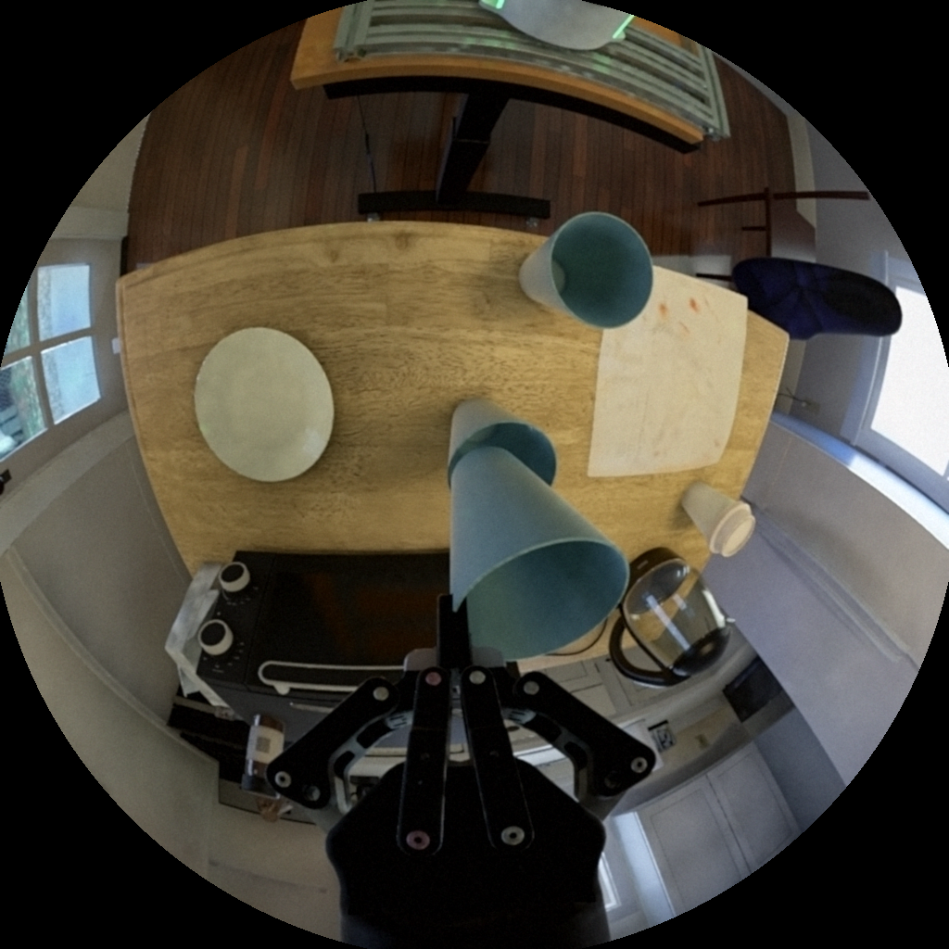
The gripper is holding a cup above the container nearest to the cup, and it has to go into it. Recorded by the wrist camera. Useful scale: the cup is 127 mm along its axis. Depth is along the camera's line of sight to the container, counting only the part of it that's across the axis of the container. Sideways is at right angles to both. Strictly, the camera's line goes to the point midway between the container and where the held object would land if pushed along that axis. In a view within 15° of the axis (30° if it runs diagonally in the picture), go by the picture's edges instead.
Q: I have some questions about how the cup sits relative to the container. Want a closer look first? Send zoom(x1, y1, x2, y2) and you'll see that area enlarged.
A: zoom(250, 330, 610, 690)
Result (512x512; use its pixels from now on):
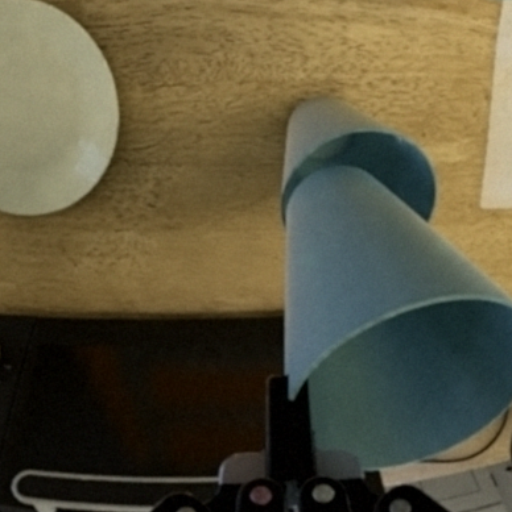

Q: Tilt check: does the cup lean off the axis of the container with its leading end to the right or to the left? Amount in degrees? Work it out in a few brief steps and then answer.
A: Leading end at (335, 210)
50 mm back along its center line: (360, 264)
If it were straight, that would be at (358, 264)
The difference has a component of 2.4 px to the right
At about 2.27 px/mm, that's 2.4 / 2.27 = 1.1 mm
Its tail end leans asin(1.1 / 50) = 1° that way, so its leading end points to the left
So: 1 deg left

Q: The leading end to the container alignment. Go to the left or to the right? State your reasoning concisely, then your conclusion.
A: Leading end at (335, 210), container at (362, 205)
Gap along the axis ≈ 3.1 mm
Pushed straight in, it lands at (334, 207)
Its miss has a component of 25.9 px to the left
Scale that way ≈ 1.86 px/mm
Offset = 25.9 / 1.86 = 13.9 mm
So: right

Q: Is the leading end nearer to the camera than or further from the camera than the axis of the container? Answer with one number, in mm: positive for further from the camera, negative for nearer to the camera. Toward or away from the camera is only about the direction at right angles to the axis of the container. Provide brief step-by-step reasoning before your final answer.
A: Leading end at (335, 210), container at (362, 205)
Gap along the axis ≈ 3.1 mm
Pushed straight in, it lands at (334, 207)
Its miss has a component of 9.5 px nearer to the camera
Scale that way ≈ 1.58 px/mm
Offset = 9.5 / 1.58 = 6.0 mm
So: -6.0

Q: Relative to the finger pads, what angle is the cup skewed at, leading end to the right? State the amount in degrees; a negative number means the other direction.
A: -7

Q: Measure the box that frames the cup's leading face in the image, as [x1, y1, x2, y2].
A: [286, 164, 382, 250]

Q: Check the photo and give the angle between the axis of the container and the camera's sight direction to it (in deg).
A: 32

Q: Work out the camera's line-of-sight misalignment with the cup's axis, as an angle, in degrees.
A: 32

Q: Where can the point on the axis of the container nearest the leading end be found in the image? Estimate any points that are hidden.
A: (363, 207)
